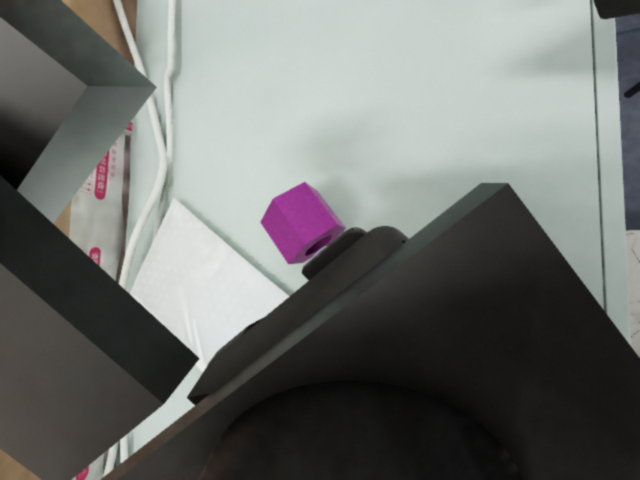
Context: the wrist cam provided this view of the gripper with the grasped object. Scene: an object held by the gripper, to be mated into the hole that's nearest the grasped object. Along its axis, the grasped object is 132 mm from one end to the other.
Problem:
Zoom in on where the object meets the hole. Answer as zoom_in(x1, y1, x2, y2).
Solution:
zoom_in(280, 210, 380, 310)
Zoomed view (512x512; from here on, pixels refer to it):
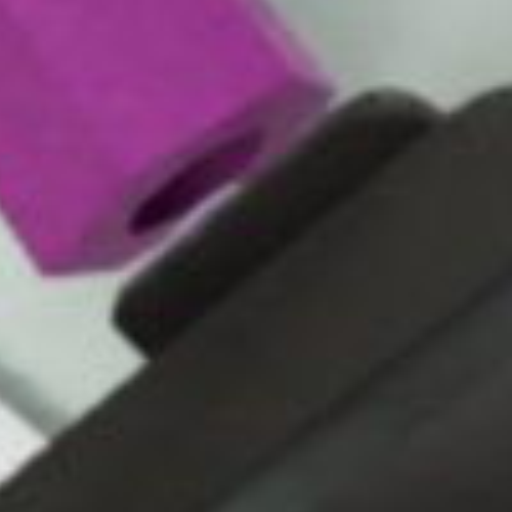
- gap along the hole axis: 0.37 cm
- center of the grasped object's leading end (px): [213, 208]
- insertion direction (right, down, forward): [-0.57, -0.79, 0.24]
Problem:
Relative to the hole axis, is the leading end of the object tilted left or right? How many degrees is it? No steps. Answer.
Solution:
0°
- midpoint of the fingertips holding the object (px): [334, 370]
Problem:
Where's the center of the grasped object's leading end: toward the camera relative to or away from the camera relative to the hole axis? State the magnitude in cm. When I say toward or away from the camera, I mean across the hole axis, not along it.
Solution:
Can't tell exactly from this view: probably between 0.50 cm toward and 0.70 cm away. I'd look again from closer, or from another side.
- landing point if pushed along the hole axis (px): [196, 184]
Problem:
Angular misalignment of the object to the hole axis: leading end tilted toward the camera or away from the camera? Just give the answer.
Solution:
away
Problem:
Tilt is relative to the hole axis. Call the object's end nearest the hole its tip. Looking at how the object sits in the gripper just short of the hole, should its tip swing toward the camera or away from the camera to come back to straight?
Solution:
Its tip should swing 7° toward the camera.
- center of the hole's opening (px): [197, 183]
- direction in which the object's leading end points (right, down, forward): [-0.55, -0.76, 0.36]
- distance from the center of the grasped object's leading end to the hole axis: 0.04 cm
